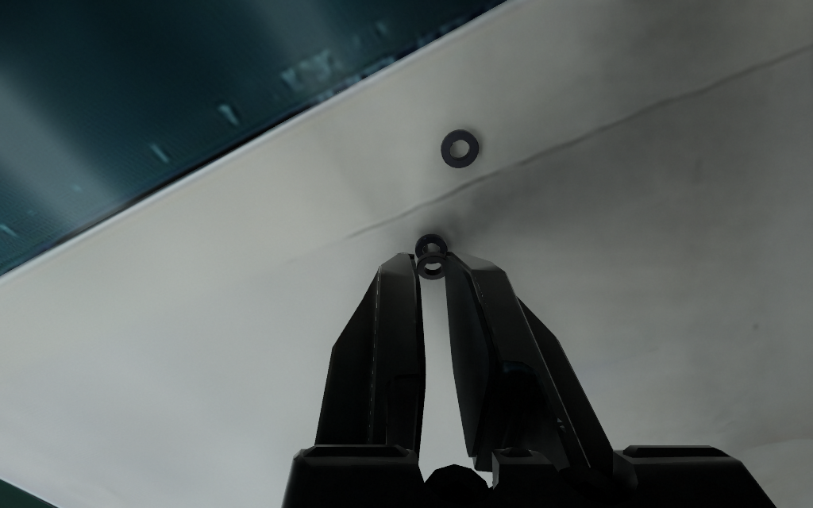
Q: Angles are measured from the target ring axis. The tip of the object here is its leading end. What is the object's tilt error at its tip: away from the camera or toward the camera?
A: The tip is off by 9° toward the camera.
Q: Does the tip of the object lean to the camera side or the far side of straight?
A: It leans to the camera side, by 9°.
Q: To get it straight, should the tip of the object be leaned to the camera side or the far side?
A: Lean it 9° to the far side.
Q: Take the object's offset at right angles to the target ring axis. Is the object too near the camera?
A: No
